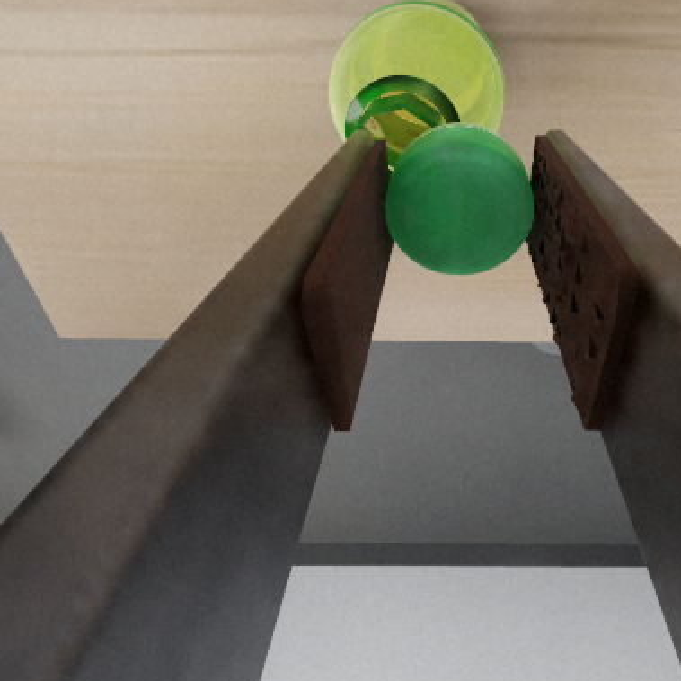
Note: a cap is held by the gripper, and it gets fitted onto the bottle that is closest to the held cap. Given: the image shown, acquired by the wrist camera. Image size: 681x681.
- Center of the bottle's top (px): (397, 152)
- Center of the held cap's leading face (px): (459, 185)
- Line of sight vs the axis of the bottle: 21 deg
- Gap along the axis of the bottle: 12 mm
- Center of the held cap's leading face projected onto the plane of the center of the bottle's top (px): (459, 166)
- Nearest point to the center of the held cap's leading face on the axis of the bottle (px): (390, 170)
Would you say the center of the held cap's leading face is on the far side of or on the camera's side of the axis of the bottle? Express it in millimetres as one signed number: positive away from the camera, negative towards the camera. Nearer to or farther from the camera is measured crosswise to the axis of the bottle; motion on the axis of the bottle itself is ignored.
+1
